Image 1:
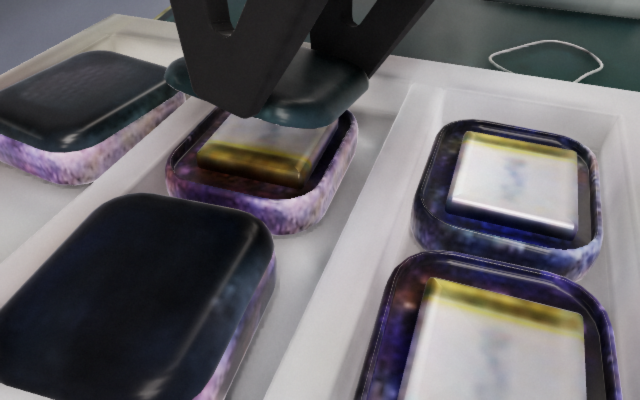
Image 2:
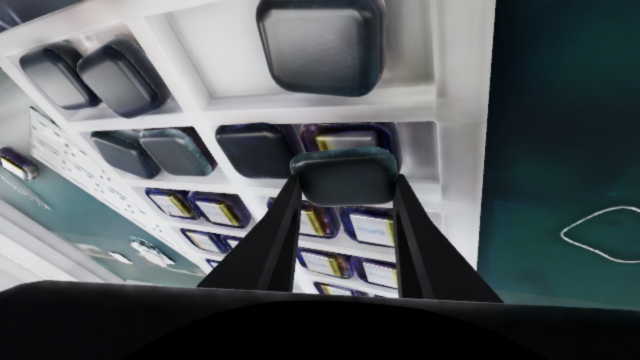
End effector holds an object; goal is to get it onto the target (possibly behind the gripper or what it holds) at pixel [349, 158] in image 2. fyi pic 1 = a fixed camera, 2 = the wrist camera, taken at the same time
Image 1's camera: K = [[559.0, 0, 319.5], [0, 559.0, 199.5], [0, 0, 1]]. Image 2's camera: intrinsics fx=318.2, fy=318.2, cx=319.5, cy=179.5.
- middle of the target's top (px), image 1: (270, 130)
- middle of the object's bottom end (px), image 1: (274, 80)
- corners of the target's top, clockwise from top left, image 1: (244, 94), (340, 112), (302, 174), (192, 151)
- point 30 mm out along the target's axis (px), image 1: (265, 8)
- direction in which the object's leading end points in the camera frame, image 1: [-0.20, 0.84, 0.50]
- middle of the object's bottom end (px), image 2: (345, 178)
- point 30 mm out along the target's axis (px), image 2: (328, 206)
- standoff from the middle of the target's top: 0.0126 m
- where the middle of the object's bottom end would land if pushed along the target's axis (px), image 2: (353, 159)
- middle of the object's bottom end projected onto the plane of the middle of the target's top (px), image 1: (276, 127)
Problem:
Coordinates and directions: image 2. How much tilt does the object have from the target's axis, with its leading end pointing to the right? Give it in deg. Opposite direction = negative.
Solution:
-13
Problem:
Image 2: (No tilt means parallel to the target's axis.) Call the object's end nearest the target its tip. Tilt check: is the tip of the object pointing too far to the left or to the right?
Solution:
left
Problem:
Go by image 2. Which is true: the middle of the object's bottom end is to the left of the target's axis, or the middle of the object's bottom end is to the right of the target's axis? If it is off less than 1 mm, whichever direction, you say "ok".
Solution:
right
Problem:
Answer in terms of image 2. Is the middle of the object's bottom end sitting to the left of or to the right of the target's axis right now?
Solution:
right
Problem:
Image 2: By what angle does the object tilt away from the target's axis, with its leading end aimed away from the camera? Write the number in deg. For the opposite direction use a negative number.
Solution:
-1
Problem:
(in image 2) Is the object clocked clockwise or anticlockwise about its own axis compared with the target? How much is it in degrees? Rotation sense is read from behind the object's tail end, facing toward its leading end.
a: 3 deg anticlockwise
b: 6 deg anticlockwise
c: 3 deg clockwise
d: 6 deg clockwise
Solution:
c
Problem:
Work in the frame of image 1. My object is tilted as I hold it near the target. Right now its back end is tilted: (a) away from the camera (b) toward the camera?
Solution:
a
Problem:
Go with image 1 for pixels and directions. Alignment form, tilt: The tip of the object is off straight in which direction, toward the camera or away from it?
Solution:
The tip is off straight by 7° toward the camera.
